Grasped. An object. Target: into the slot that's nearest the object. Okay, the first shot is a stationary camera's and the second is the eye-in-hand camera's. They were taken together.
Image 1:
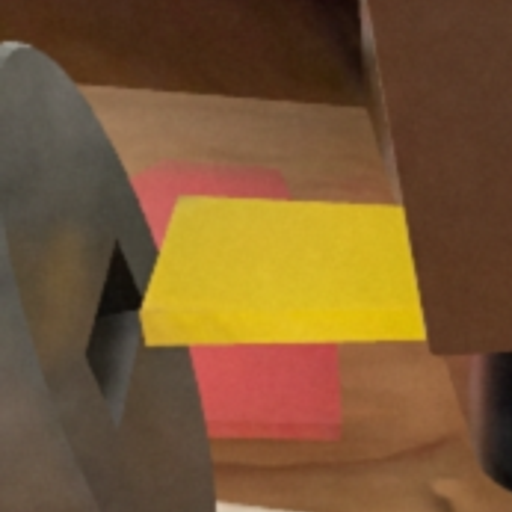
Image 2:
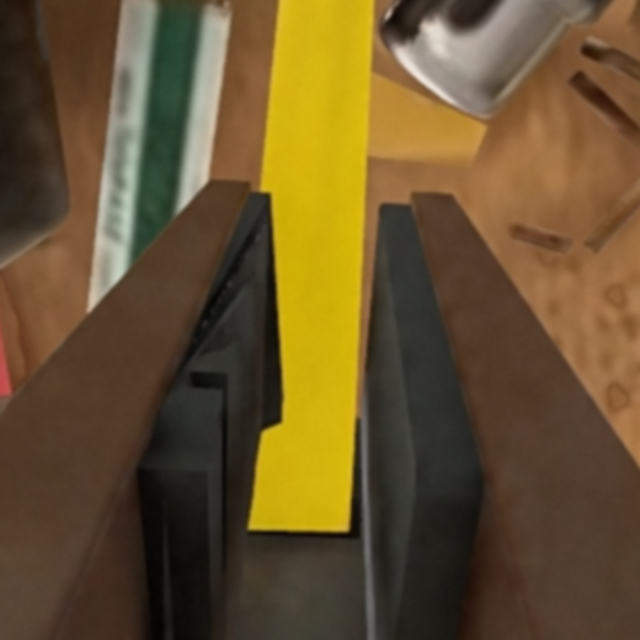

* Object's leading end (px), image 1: (161, 267)
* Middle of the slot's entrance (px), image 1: (117, 330)
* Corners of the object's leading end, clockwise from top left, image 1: (176, 195), (182, 225), (146, 345), (139, 313)
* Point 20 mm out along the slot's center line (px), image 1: (413, 270)
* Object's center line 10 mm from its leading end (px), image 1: (318, 269)
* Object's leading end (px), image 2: (287, 522)
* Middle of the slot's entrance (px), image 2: (292, 515)
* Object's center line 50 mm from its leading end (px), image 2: (318, 125)
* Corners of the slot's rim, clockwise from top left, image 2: (228, 494), (361, 499), (361, 539), (220, 533)
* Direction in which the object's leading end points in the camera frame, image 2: [-0.08, 0.95, 0.31]
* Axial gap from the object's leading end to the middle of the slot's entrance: 4.3 mm
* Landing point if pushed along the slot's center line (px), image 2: (289, 543)
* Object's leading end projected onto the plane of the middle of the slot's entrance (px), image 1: (96, 280)

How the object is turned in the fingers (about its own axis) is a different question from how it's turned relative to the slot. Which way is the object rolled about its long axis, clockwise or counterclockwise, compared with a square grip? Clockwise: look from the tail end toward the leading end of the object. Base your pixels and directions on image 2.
Counterclockwise

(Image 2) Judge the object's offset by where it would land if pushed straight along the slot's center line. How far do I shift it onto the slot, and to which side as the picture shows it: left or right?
0.7 mm to the right

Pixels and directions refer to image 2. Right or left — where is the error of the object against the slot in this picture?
Left

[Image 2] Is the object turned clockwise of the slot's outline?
No.

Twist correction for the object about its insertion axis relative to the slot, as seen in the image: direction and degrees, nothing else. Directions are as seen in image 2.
clockwise 6.9°

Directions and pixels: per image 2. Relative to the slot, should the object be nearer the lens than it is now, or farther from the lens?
Farther

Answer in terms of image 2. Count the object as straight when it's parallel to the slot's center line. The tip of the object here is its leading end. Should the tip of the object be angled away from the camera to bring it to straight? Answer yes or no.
yes

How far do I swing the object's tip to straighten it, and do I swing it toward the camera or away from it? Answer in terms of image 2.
11.0°, away from the camera
